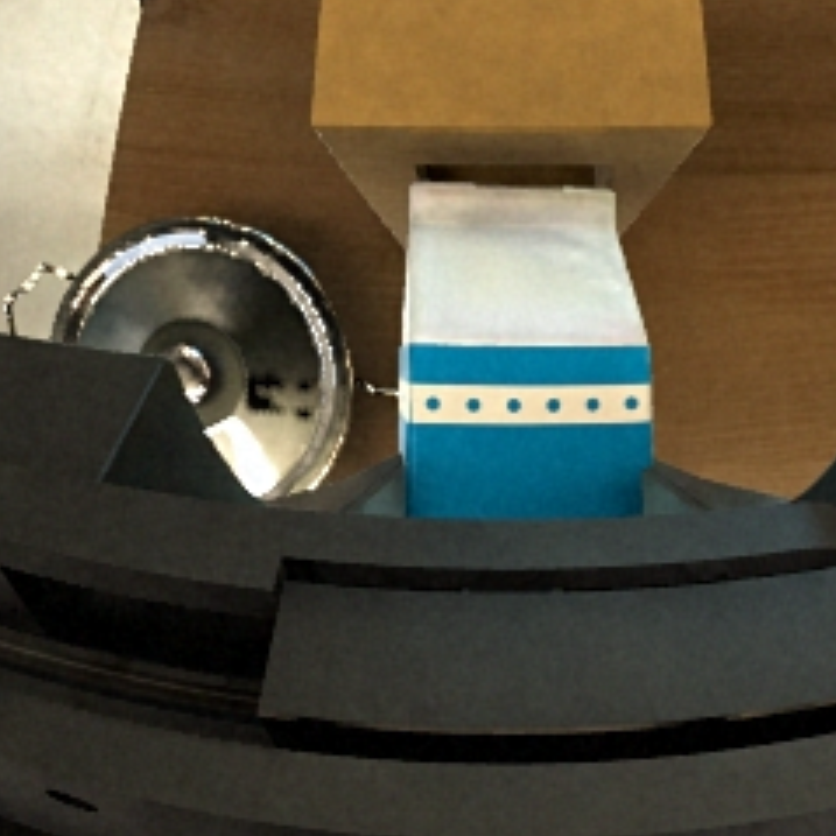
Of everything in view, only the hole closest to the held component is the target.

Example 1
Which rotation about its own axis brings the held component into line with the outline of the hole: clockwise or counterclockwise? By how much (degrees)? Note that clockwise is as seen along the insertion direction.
Counterclockwise, 7°
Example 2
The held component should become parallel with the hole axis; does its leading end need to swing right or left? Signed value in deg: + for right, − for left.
0
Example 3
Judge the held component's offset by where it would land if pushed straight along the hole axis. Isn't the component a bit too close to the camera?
Yes
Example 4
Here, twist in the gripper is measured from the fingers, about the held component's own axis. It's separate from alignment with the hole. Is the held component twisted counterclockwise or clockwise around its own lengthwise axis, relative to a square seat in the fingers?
Clockwise
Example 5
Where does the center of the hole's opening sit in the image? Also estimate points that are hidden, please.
(512, 186)
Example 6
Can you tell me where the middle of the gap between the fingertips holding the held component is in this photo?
(514, 470)
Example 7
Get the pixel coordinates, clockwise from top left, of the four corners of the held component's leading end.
(412, 179), (613, 185), (609, 188), (412, 183)
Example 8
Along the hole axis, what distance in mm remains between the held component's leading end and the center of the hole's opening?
5 mm
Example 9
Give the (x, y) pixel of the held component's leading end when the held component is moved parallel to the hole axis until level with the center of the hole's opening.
(513, 158)
